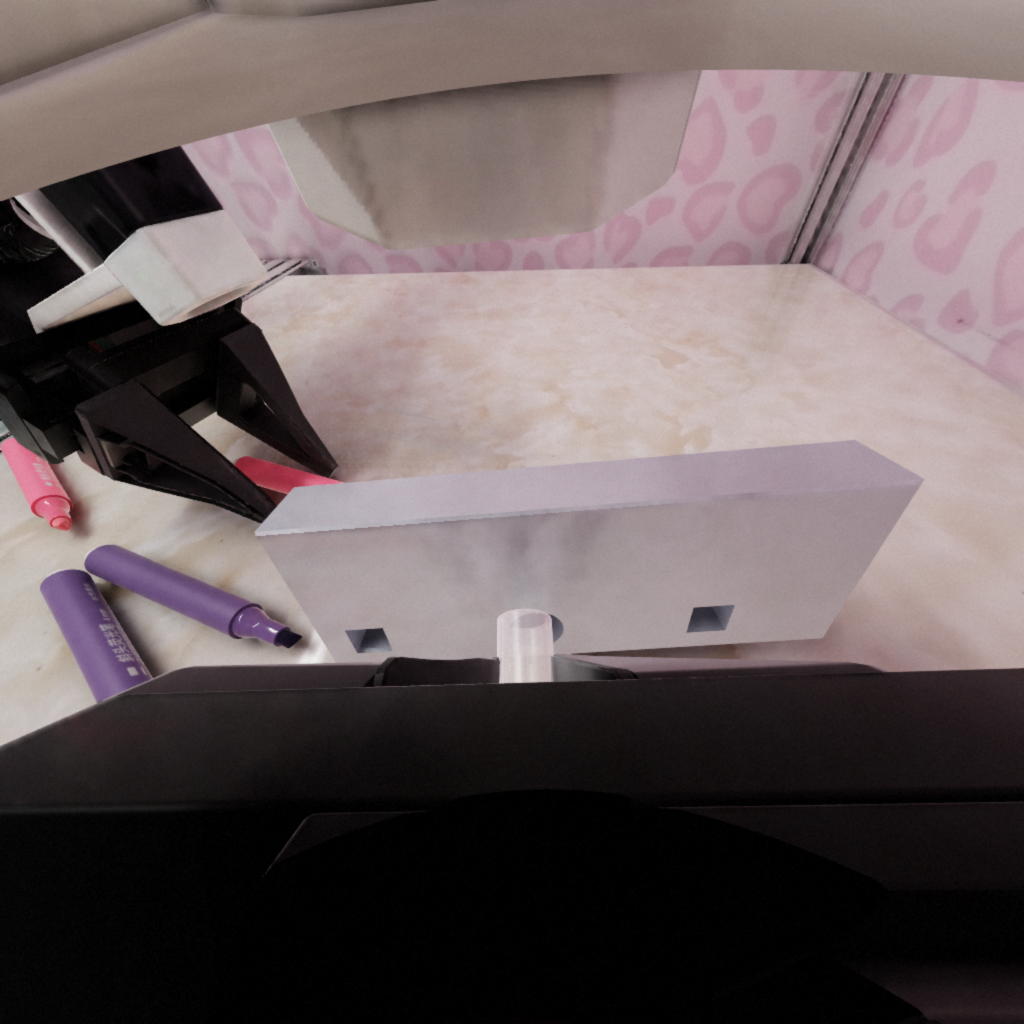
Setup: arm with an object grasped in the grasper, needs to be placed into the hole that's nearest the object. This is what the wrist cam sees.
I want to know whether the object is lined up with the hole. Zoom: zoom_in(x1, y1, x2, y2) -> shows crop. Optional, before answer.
zoom_in(430, 530, 610, 710)
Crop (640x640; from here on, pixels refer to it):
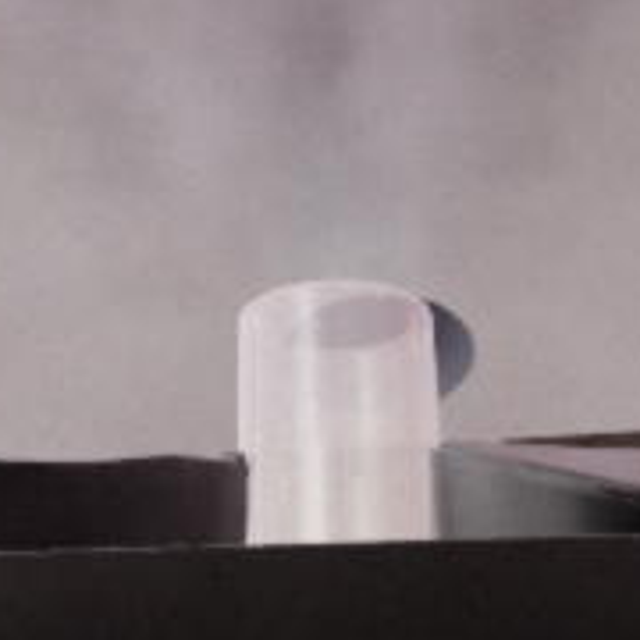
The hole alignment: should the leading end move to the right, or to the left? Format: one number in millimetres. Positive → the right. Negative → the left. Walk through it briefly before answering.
Leading end at (335, 319), hole at (377, 357)
Gap along the axis ≈ 5.1 mm
Pushed straight in, it lands at (333, 268)
Its miss has a component of 39.2 px to the left
Scale that way ≈ 11.91 px/mm
Offset = 39.2 / 11.91 = 3.3 mm
So: +3.3
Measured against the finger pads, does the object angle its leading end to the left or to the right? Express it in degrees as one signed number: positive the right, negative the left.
0
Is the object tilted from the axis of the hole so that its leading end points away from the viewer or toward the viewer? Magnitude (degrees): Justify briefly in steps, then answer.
Leading end at (335, 319)
10 mm back along its center line: (339, 450)
If it were straight, that would be at (340, 432)
The difference has a component of 22.0 px away from the viewer
At about 8.1 px/mm, that's 22.0 / 8.1 = 2.7 mm
Its back end leans asin(2.7 / 10) = 16° that way, so its leading end points toward the viewer
So: toward, 16 deg
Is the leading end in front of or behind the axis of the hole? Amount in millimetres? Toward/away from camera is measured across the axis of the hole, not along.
in front, 11.8 mm
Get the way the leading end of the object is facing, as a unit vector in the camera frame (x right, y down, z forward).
[-0.01, -0.78, 0.62]
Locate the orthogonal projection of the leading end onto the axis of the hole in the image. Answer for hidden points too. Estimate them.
(381, 408)
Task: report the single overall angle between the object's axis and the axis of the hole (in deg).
16 deg
